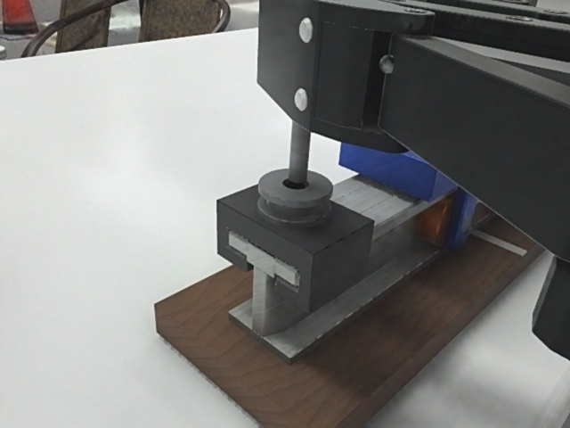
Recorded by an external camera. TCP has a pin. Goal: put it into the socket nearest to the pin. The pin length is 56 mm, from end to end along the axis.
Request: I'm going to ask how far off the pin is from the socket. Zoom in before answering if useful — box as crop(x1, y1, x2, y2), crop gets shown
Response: crop(250, 110, 350, 210)
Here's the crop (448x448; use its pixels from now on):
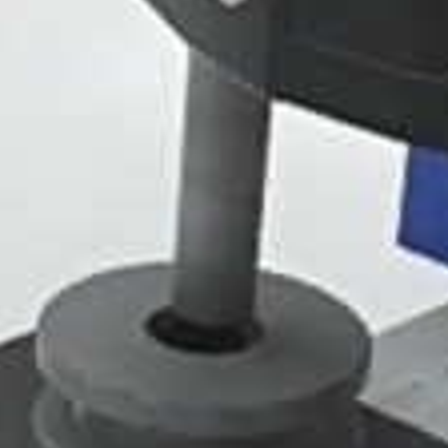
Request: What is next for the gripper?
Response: It's lined up and straight, so slide it straight in.
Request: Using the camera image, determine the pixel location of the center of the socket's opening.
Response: (204,328)
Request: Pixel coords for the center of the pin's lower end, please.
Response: (211,317)
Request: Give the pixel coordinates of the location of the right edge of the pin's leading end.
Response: (253,320)
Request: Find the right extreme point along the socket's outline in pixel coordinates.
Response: (256,332)
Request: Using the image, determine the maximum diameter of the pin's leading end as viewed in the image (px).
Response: 85
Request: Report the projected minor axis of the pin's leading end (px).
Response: 36
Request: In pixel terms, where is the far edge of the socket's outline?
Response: (206,306)
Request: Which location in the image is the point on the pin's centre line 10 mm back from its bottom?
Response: (221,187)
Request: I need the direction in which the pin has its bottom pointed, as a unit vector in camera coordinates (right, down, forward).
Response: [-0.06, 0.87, 0.49]
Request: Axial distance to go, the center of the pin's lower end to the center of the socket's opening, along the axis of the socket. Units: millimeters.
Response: 1.0 mm
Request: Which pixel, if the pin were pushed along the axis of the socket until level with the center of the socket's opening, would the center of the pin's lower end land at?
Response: (210,330)
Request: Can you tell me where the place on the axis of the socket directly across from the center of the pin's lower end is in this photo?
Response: (205,315)
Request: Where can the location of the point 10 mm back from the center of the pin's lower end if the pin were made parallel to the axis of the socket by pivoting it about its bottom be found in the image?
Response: (220,187)
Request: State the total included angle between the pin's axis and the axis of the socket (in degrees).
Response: 0.4
